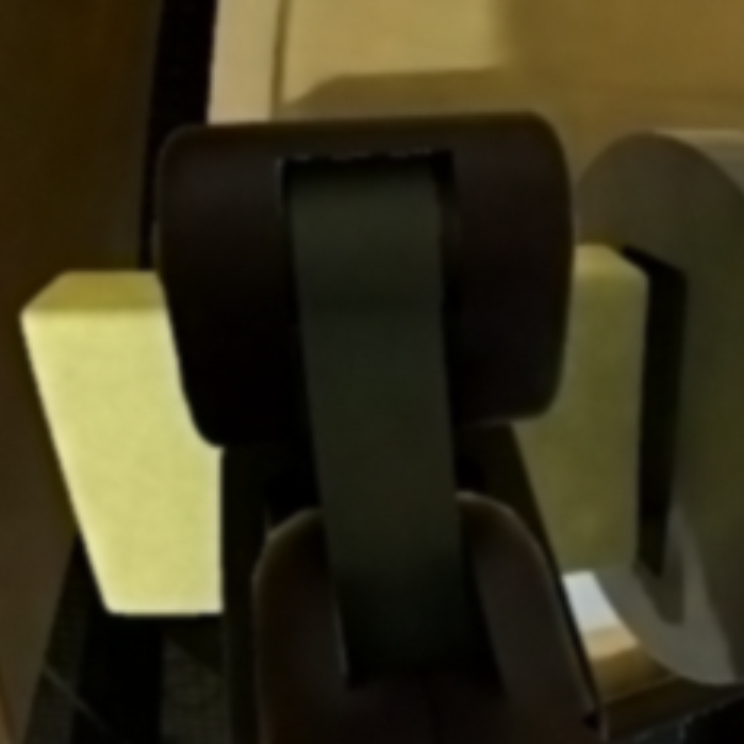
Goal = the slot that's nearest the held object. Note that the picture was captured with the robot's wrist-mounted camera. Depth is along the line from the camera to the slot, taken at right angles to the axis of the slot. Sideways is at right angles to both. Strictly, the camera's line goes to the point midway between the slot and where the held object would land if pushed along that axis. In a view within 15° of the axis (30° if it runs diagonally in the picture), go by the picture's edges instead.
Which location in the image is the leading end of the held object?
(626, 408)
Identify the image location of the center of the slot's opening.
(642, 416)
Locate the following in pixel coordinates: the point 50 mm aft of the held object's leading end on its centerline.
(385, 439)
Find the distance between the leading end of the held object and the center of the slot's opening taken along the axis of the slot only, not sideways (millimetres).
5 mm
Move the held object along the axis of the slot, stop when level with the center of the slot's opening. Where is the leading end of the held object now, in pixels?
(646, 405)
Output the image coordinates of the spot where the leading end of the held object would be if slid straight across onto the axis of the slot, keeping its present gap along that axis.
(622, 419)
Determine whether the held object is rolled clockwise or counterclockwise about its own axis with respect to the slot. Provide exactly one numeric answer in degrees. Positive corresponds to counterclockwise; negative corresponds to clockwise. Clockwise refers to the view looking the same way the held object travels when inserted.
-1
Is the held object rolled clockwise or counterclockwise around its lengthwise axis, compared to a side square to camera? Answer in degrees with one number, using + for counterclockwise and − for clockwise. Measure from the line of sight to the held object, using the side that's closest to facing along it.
-29
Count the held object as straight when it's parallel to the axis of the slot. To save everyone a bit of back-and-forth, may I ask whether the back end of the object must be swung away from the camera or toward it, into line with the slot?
Toward
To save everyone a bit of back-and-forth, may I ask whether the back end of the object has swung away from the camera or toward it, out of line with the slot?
Away
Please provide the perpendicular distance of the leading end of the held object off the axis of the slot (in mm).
4 mm
